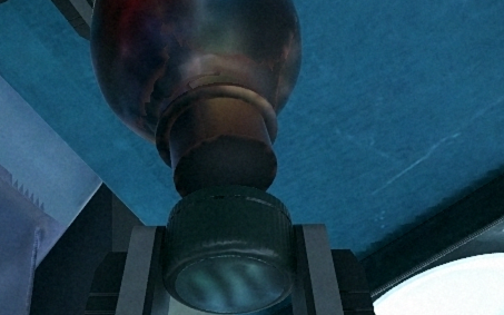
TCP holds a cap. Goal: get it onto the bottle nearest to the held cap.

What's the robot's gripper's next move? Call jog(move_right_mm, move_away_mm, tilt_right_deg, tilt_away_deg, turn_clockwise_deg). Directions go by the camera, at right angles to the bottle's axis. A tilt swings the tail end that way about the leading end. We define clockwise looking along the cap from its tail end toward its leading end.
jog(1.7, -5.3, 10, -4, 0)
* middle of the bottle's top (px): x=226, y=174
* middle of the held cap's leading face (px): x=229, y=223
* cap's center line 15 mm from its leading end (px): x=230, y=282
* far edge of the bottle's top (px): x=233, y=208
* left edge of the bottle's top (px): x=174, y=185
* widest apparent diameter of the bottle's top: 105 px
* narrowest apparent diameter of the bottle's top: 74 px
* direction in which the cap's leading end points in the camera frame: [-0.01, -0.67, 0.74]
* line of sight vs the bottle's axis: 45 degrees
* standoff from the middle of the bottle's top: 10.4 mm
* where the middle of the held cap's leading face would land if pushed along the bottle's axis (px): x=222, y=190
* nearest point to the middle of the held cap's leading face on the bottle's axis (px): x=233, y=206
